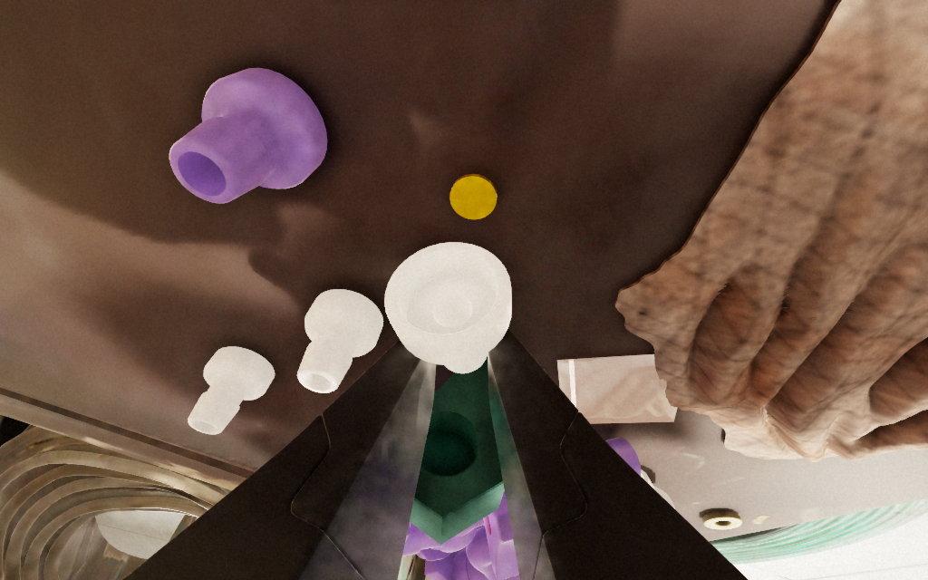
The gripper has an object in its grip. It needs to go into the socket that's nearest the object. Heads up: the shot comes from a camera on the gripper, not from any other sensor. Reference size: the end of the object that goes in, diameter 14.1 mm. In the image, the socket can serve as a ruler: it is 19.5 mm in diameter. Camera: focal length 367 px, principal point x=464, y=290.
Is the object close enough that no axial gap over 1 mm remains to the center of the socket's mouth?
No
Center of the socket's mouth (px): x=446, y=441
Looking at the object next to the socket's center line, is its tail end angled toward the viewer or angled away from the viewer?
Toward
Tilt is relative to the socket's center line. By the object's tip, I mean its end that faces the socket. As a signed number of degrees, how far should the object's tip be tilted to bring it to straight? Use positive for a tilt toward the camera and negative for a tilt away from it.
+15°
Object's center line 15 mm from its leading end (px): x=455, y=322
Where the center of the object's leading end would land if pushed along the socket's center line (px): x=458, y=416
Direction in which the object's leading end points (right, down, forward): [0.12, 0.57, 0.81]
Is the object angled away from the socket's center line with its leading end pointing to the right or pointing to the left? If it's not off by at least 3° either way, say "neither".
Right
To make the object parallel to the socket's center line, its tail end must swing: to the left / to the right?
Right
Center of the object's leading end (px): x=464, y=351
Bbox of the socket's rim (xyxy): [412, 411, 479, 476]
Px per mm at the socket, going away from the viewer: 3.3
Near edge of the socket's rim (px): x=443, y=476
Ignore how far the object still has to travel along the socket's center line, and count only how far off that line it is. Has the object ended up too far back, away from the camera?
Yes
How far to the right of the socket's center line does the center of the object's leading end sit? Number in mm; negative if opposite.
3.2
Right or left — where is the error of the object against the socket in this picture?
Right
